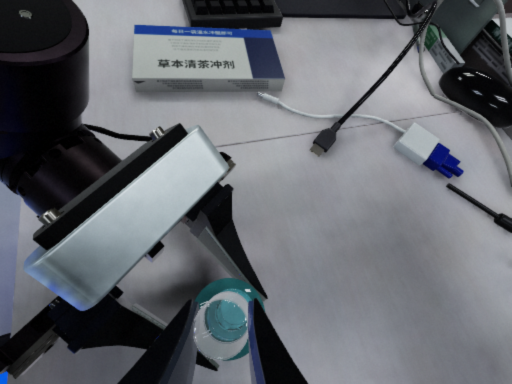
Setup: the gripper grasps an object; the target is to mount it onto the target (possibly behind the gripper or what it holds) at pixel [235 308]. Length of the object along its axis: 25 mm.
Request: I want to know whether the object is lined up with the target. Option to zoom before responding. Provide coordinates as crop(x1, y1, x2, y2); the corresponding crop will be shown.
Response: crop(180, 260, 280, 360)
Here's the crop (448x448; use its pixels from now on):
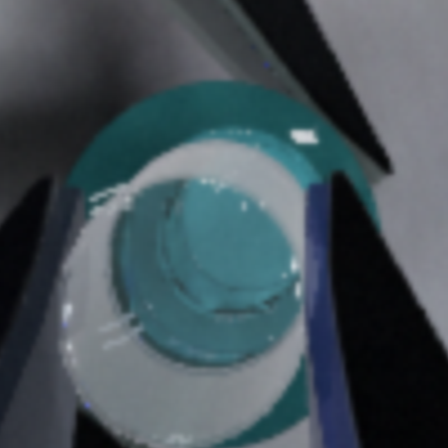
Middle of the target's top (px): (250, 215)
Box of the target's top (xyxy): [180, 141, 319, 293]
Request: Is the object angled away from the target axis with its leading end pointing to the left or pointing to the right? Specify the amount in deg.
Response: 8 degrees right
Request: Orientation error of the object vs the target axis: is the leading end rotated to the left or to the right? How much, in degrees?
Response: 8 degrees right
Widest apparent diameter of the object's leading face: 236 px
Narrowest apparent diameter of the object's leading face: 216 px
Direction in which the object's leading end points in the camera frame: [-0.01, 0.27, 0.96]
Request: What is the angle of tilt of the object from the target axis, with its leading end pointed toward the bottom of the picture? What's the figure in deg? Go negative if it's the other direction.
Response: -12
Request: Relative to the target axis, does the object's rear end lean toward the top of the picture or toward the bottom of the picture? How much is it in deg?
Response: 12 degrees down
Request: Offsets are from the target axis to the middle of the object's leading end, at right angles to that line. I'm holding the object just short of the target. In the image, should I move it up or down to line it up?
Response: up
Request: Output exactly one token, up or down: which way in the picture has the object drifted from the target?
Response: down
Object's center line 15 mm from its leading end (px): (196, 284)
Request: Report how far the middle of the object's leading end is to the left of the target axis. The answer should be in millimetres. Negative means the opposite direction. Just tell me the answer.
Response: +4
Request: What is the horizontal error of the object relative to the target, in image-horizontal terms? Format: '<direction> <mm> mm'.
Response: left 4 mm
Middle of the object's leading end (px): (212, 255)
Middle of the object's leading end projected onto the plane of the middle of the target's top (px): (206, 262)
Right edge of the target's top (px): (320, 216)
